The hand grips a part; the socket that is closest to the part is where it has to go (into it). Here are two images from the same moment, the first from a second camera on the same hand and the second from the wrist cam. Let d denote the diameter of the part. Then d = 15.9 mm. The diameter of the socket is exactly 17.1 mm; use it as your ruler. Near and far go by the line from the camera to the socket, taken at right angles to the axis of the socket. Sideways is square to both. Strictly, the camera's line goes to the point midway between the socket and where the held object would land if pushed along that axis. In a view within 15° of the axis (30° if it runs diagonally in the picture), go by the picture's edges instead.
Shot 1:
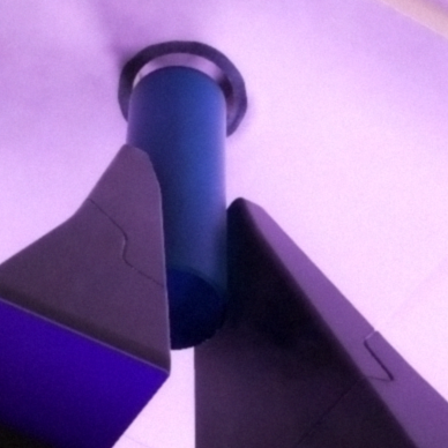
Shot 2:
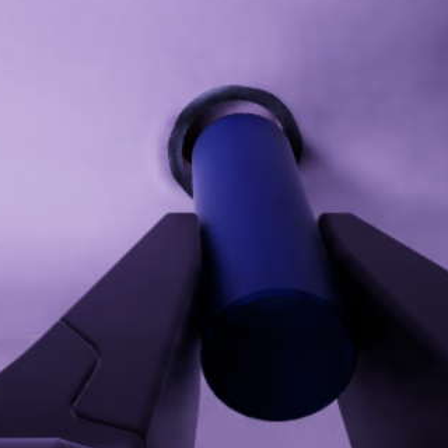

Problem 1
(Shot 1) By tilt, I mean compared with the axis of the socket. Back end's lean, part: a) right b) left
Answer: a
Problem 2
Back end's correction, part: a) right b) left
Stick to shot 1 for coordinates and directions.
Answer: b
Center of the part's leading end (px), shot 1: [177, 104]
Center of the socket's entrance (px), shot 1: [182, 96]
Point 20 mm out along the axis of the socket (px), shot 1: [169, 166]
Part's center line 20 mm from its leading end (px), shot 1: [174, 178]
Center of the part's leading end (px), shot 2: [241, 158]
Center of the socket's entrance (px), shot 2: [234, 150]
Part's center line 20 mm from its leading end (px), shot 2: [253, 219]
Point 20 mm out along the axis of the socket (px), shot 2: [255, 205]
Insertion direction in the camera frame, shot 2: [-0.06, -0.26, 0.96]
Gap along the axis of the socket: 3.1 mm
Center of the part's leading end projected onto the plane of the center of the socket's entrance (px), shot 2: [238, 151]
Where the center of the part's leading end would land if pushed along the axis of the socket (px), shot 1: [179, 94]
